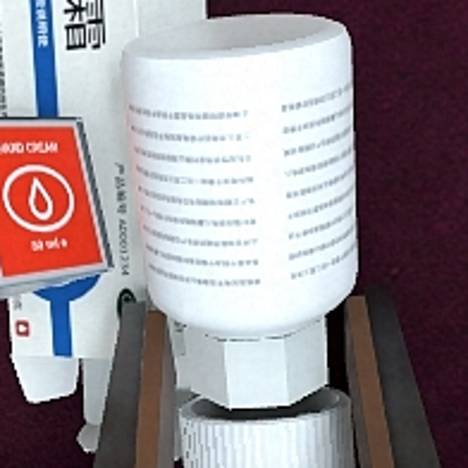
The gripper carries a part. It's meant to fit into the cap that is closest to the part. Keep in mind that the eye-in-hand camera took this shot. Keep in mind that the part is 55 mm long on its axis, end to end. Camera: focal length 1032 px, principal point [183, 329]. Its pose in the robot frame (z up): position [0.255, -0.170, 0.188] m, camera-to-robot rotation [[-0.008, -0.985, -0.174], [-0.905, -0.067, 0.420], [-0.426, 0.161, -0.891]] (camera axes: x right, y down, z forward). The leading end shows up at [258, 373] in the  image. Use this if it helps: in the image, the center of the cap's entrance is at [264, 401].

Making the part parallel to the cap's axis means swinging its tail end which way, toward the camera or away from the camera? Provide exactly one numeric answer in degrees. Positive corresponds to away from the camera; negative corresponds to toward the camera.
+17.1

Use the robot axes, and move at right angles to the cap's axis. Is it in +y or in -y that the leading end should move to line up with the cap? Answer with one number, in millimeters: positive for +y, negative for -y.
+1.1

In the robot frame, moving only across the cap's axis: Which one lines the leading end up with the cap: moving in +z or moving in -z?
-z

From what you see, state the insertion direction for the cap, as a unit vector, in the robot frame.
[-1.00, -0.09, 0.00]

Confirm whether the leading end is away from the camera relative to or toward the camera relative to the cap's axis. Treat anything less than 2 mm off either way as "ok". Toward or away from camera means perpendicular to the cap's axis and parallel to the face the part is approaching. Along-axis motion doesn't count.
Toward

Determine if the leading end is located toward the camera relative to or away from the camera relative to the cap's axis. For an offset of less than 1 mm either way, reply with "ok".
Toward

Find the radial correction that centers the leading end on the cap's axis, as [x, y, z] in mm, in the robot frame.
[-0.1, 1.1, -4.1]

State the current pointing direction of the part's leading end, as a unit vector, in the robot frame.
[-0.96, 0.03, -0.27]
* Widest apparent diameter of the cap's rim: 149 px
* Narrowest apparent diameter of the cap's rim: 32 px
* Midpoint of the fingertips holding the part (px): [257, 336]
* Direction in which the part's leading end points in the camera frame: [0.10, 0.90, 0.42]
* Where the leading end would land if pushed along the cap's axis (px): [261, 407]
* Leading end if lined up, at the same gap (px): [261, 369]
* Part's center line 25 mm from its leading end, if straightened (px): [247, 222]
